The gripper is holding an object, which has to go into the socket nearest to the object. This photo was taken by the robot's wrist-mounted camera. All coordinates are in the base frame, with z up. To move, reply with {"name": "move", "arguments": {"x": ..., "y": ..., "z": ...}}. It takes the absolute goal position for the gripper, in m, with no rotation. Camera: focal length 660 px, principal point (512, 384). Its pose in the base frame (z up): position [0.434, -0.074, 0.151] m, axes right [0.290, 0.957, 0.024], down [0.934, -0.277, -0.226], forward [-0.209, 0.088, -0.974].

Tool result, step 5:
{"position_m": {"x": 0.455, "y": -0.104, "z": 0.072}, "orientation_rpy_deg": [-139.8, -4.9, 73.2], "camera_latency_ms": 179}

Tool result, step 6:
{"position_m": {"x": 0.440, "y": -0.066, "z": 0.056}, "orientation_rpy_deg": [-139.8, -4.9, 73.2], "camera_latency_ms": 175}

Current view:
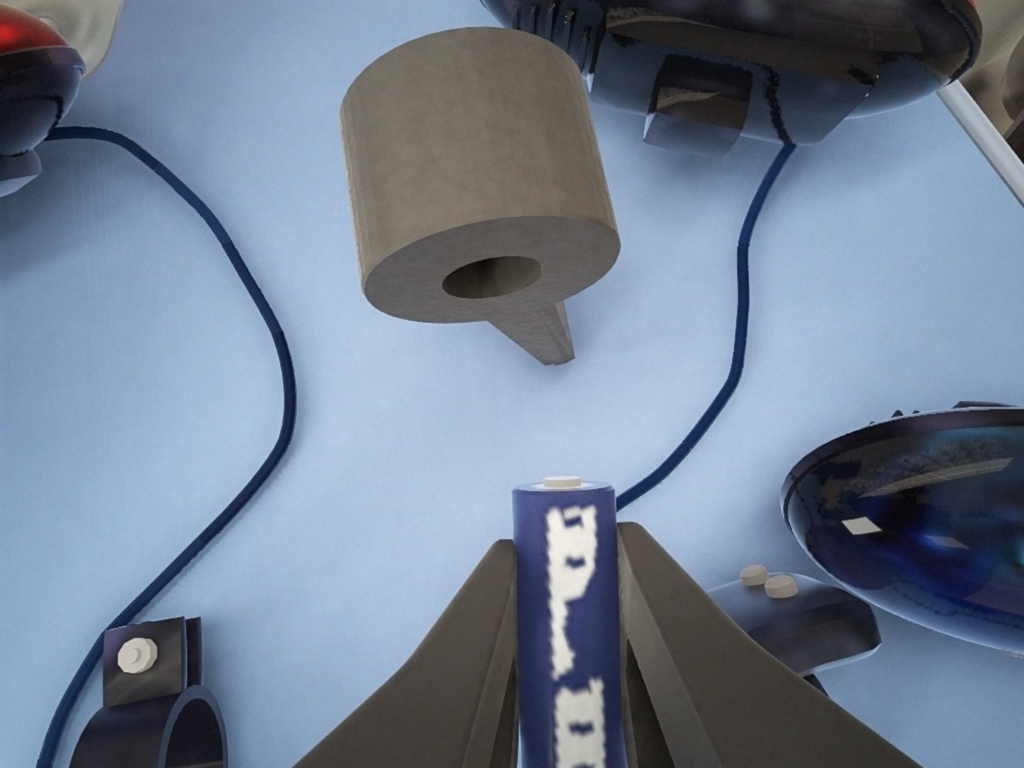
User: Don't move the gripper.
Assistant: {"name": "move", "arguments": {"x": 0.440, "y": -0.066, "z": 0.056}}
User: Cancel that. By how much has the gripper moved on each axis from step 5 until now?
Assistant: {"x": -0.015, "y": 0.038, "z": -0.016}
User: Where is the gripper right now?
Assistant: {"x": 0.440, "y": -0.066, "z": 0.056}
